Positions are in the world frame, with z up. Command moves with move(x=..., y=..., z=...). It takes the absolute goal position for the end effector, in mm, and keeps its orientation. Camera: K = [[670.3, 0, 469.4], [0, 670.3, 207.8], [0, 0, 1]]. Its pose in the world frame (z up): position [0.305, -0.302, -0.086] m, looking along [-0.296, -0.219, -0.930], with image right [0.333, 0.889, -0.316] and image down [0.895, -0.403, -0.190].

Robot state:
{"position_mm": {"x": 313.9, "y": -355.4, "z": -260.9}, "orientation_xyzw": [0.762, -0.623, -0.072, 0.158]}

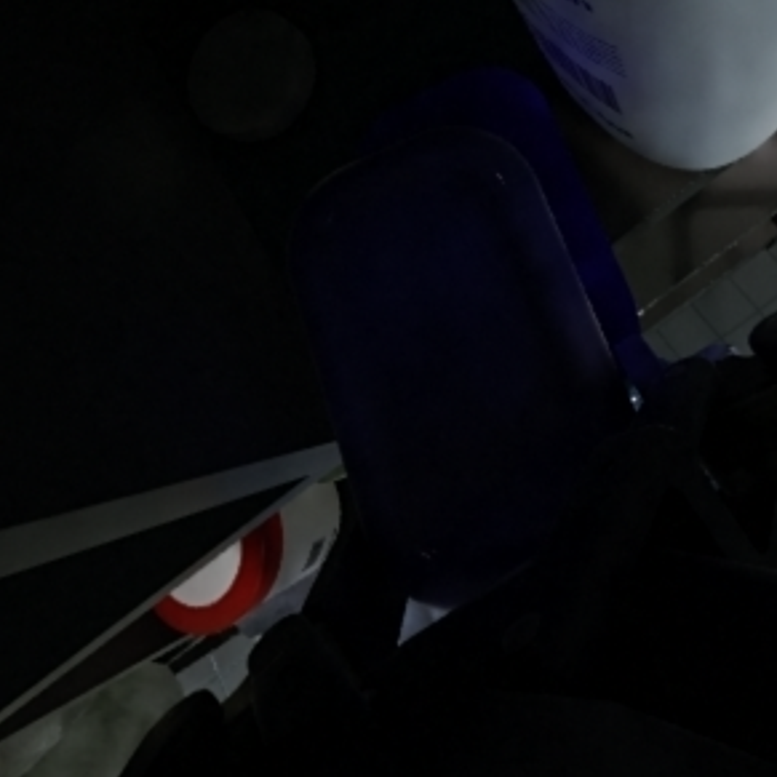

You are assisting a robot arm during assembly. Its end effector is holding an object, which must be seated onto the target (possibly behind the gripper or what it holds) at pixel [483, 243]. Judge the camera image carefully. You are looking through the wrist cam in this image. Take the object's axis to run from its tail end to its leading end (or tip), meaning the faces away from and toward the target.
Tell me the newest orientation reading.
[0.762, -0.623, -0.072, 0.158]
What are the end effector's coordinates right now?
{"x": 313.9, "y": -355.4, "z": -260.9}
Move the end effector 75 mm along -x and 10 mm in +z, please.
move(x=238.9, y=-355.4, z=-250.9)
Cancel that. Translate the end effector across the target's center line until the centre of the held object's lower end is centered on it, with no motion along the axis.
move(x=282.8, y=-347.7, z=-260.9)
